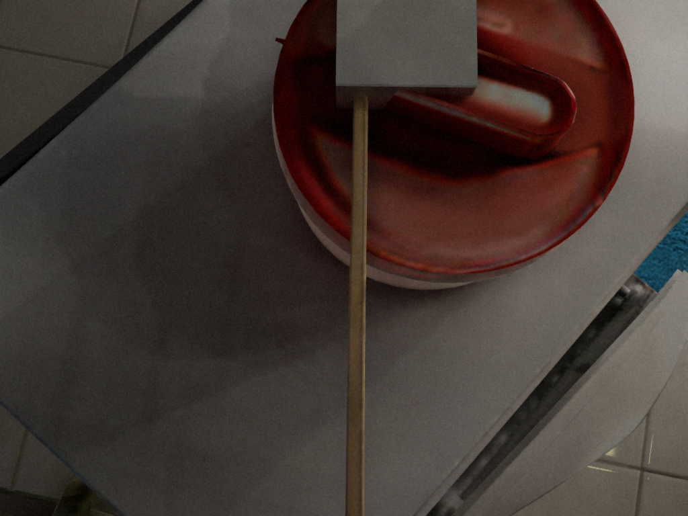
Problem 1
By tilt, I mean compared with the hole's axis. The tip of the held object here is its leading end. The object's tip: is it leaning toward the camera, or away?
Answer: away
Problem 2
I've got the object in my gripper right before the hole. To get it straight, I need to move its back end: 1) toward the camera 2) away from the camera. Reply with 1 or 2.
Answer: 2
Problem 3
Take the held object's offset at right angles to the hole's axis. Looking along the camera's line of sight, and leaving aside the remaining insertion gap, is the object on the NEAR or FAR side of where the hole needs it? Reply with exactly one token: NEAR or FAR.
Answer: NEAR
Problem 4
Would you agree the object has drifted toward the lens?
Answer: Yes
